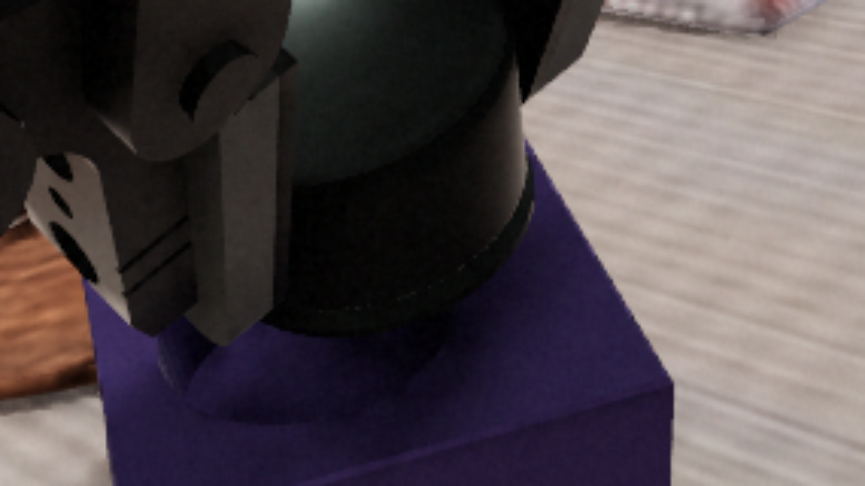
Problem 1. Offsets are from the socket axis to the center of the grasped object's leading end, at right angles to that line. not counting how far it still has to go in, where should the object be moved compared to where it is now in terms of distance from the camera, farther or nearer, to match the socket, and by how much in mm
nearer, 2 mm
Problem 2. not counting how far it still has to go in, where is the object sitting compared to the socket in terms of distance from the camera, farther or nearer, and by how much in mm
farther, 2 mm
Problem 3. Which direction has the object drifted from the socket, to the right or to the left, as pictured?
It has drifted to the right.
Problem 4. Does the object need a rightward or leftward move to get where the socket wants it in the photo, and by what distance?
Leftward, 8 mm
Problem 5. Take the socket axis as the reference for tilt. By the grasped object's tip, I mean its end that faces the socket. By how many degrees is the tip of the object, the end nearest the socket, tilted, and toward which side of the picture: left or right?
2° to the right
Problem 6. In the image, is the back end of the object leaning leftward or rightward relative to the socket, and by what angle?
Leftward, 2°
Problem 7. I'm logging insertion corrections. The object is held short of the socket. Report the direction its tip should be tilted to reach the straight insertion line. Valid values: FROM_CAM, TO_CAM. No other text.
TO_CAM
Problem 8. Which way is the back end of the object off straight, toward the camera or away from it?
Toward the camera, by 5°.
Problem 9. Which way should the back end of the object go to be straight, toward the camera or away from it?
Away from the camera, by 5°.
